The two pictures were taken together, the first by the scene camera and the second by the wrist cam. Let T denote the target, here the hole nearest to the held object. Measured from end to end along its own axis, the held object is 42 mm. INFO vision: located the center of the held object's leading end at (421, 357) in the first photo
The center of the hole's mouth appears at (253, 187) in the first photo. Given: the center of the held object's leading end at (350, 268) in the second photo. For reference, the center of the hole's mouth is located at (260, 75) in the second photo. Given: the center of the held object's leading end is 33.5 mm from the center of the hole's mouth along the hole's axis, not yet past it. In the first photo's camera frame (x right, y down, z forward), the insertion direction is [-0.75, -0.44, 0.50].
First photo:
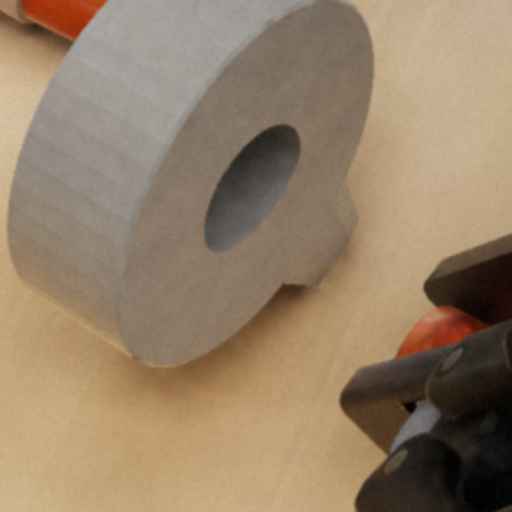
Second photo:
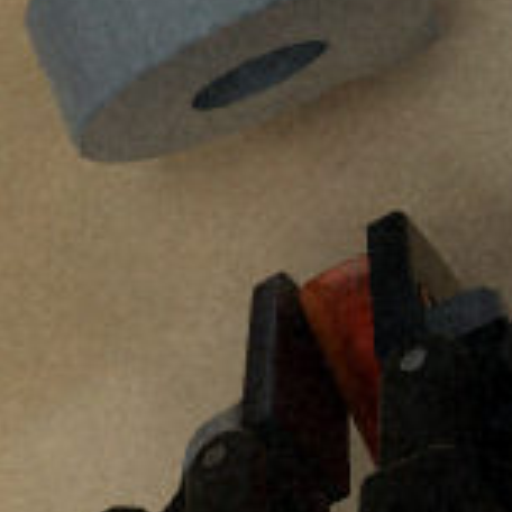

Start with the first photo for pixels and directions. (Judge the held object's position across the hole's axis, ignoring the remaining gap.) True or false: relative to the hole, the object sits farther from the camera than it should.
True

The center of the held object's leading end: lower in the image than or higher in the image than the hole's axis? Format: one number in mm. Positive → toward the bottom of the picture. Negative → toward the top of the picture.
+9.5

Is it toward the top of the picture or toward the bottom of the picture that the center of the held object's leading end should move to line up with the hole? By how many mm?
9.5 mm up

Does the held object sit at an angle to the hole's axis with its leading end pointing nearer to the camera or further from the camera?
Further

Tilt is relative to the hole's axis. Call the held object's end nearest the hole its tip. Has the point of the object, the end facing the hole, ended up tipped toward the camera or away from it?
Away from it

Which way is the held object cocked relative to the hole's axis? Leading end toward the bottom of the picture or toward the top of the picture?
Down

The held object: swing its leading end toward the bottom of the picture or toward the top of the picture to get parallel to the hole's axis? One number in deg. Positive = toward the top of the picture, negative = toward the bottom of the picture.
+3
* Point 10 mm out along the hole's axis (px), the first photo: (305, 217)
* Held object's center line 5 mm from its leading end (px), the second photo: (362, 295)
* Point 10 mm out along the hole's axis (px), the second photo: (286, 129)
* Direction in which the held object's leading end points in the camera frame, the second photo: [-0.40, -0.90, 0.18]
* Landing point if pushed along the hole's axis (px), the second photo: (268, 94)
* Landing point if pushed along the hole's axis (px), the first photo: (246, 253)
